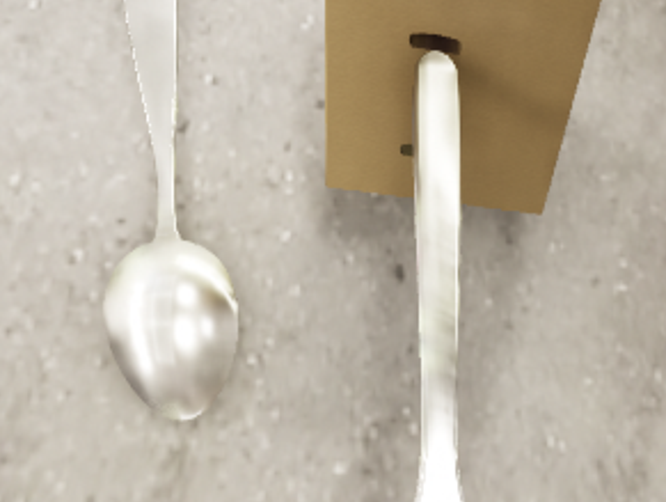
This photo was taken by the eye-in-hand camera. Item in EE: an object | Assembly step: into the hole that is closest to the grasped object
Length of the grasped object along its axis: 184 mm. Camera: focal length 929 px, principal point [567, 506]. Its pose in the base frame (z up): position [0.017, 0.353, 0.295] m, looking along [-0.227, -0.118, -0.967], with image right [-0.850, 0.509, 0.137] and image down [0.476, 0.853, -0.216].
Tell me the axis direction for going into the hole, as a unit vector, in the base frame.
[-0.48, -0.84, -0.25]
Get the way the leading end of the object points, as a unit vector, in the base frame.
[-0.46, -0.85, -0.26]
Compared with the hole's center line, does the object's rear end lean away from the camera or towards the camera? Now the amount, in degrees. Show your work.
If it were straight, the object would be seen about 37° from end-on
It's seen about 37° from end-on
Its rear end leans 37 - 37 = 0°
Answer: 0°
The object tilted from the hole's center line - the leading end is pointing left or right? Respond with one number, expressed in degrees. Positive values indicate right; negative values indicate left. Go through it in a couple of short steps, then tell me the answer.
Leading end at [436, 54]
50 mm back along its center line: [438, 202]
If it were straight, that would be at [433, 203]
The difference has a component of 4.9 px right
At about 4.49 px/mm, that's 4.9 / 4.49 = 1.1 mm
Its rear end leans asin(1.1 / 50) = 1° that way, so its leading end points left
Answer: -1
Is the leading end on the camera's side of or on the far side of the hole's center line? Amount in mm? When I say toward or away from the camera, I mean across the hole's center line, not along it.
Far side, 1.5 mm
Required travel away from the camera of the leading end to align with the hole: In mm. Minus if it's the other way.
-1.5
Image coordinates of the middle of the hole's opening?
[435, 42]
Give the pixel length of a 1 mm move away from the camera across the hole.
3.6
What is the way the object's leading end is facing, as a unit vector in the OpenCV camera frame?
[-0.07, -0.89, 0.46]
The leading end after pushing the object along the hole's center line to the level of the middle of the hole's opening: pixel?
[436, 48]
